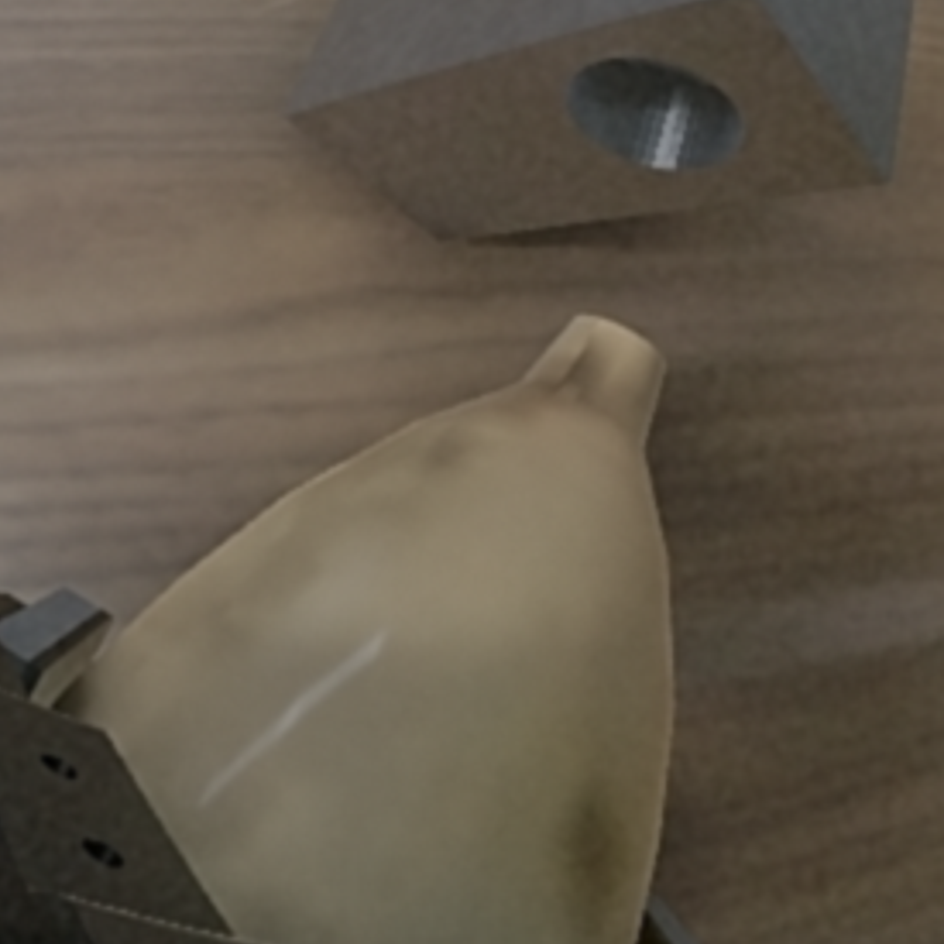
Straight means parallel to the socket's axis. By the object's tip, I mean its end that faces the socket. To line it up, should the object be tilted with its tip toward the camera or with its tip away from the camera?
Tilt it 5° with its tip away from the camera.

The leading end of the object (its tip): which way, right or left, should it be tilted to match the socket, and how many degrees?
Left, 12°

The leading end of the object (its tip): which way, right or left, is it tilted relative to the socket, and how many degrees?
Right, 12°

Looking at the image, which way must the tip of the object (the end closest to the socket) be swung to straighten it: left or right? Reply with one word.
left

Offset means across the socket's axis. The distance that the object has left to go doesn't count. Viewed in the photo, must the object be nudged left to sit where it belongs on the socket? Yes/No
Yes

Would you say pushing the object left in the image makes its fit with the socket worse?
No

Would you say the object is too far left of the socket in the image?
No
